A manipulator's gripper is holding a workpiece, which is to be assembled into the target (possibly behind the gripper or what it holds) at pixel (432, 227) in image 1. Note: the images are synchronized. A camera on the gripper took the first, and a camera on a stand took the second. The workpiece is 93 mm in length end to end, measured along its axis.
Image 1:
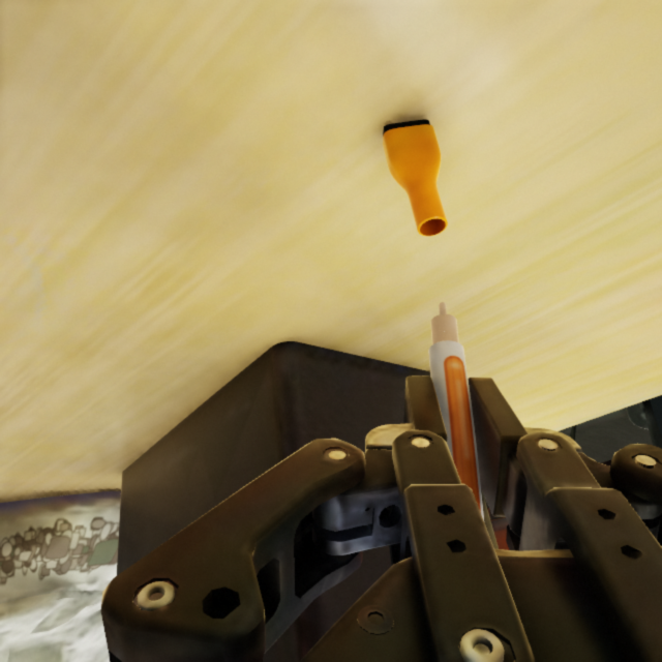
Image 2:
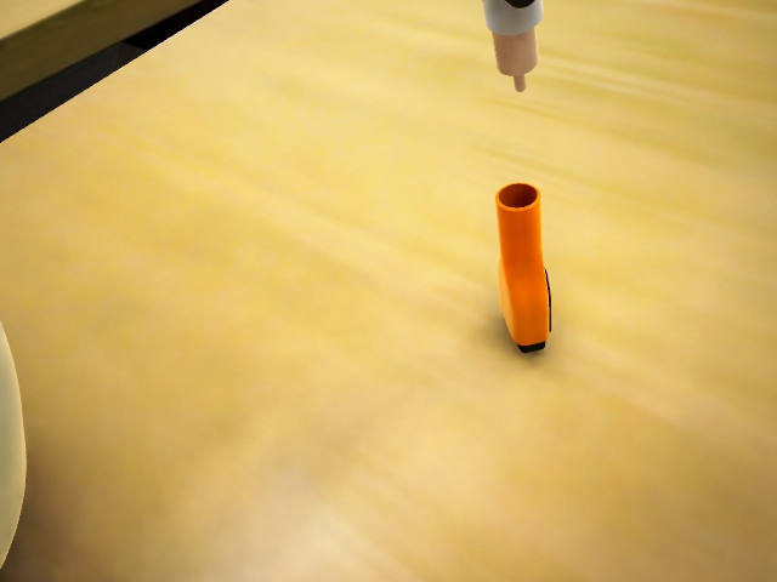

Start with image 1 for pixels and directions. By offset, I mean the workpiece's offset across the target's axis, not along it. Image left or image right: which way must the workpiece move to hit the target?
Image right
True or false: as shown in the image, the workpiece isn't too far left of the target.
False
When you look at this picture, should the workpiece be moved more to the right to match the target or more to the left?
right
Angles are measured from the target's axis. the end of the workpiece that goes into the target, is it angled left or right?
right
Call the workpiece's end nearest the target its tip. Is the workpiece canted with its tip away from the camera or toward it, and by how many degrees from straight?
Tip away from the camera, 8.8°
